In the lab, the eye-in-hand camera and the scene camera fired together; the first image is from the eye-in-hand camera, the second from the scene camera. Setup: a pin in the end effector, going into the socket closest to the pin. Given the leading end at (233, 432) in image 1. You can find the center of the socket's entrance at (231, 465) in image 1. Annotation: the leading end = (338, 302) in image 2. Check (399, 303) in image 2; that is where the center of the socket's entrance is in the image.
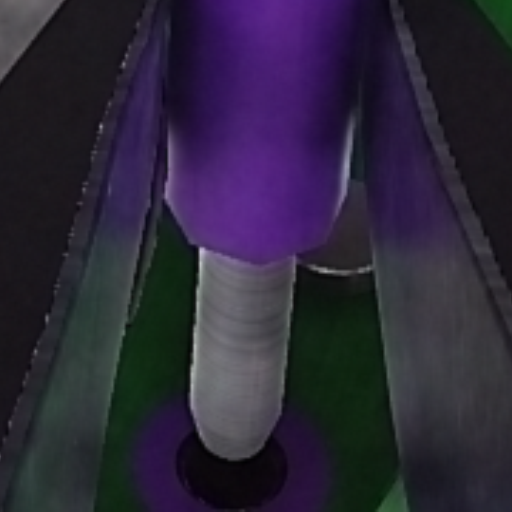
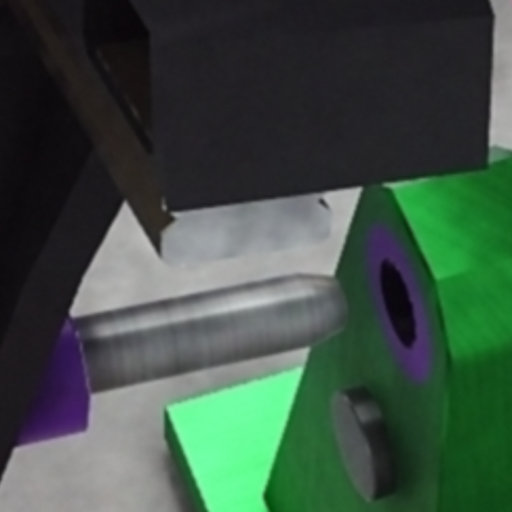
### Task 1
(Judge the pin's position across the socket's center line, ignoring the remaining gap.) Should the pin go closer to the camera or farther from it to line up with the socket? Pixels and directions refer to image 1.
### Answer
Farther
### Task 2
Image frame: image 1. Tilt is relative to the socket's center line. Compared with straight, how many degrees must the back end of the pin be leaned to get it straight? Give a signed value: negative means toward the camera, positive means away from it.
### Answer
+6.1°
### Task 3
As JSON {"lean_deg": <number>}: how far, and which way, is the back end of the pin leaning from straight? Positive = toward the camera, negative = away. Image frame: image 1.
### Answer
{"lean_deg": 6.1}
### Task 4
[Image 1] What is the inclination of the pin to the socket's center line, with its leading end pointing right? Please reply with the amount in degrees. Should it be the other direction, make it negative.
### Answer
-0.5
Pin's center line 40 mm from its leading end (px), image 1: (262, 95)
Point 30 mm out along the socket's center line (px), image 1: (251, 201)
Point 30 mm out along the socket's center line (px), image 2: (132, 384)
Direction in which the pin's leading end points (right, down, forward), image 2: [0.89, -0.23, 0.39]
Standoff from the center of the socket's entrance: 6.9 mm
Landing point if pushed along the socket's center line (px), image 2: (398, 284)
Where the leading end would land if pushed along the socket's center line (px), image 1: (228, 491)
